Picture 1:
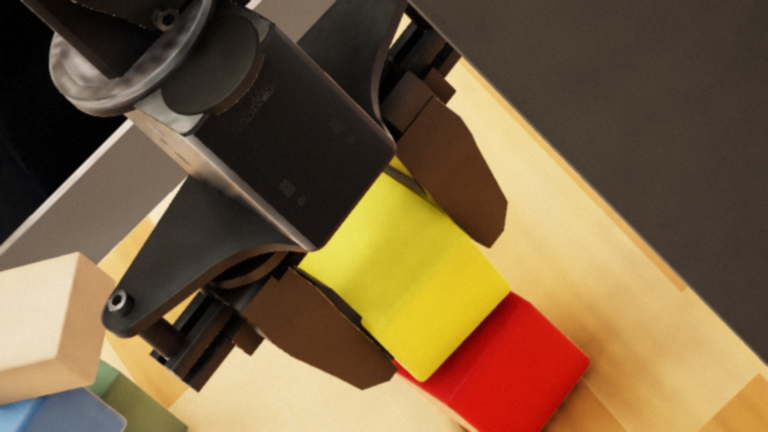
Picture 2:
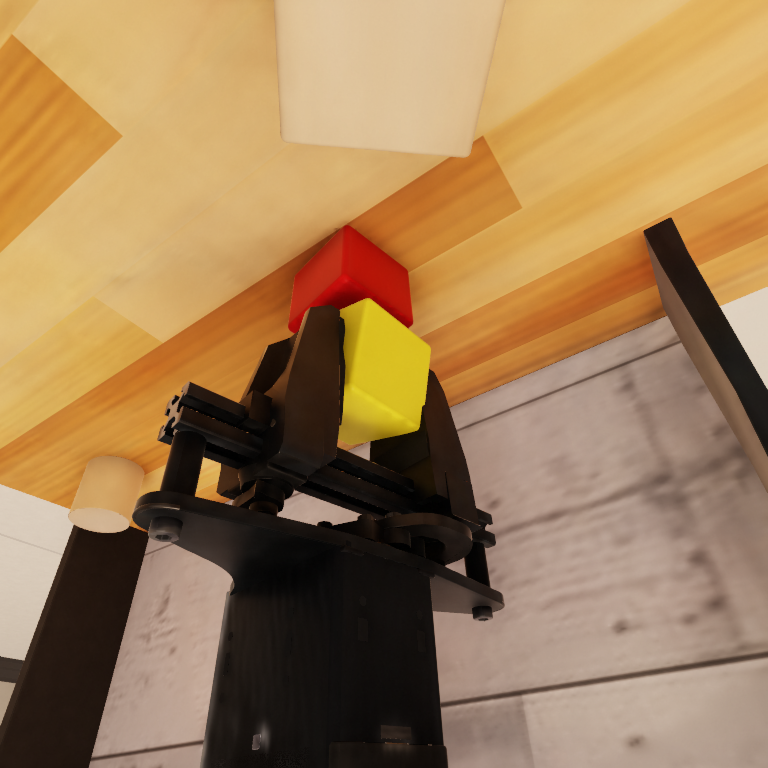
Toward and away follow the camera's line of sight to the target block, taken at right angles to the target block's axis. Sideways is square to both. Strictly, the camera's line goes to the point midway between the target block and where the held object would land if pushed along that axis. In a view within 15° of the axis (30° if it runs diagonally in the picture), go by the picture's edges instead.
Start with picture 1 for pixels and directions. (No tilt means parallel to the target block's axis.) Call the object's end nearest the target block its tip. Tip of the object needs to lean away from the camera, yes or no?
No
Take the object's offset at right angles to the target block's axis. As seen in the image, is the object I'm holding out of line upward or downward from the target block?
upward
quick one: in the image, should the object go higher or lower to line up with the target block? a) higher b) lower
b
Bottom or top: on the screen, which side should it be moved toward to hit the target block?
bottom
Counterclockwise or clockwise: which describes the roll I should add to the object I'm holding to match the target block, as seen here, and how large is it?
Counterclockwise, 6°.
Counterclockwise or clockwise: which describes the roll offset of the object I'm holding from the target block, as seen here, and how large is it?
Clockwise, 6°.
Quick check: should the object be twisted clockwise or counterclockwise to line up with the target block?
counterclockwise
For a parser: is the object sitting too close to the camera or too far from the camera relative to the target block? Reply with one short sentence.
It is too far from the camera.
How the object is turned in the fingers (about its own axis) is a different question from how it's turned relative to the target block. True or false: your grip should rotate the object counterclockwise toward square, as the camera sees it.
True
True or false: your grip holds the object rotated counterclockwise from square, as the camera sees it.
False
